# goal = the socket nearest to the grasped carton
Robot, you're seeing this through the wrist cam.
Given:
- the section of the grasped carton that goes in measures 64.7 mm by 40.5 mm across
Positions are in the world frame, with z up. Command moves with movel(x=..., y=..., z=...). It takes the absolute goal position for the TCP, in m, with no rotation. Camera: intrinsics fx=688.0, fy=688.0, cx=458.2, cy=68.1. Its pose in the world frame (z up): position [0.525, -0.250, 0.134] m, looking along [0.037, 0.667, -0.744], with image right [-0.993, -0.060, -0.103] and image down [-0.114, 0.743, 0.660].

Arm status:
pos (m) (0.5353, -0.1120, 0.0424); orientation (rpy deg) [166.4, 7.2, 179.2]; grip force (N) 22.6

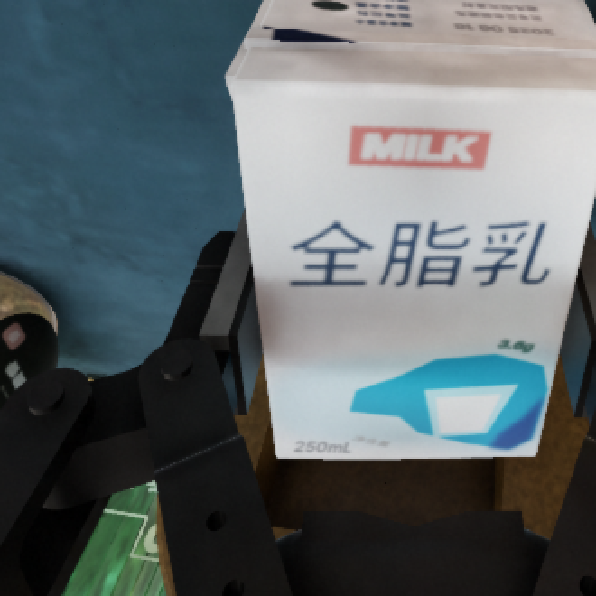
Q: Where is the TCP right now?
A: (0.5353, -0.1120, 0.0424)
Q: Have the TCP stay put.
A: movel(x=0.5353, y=-0.1120, z=0.0424)
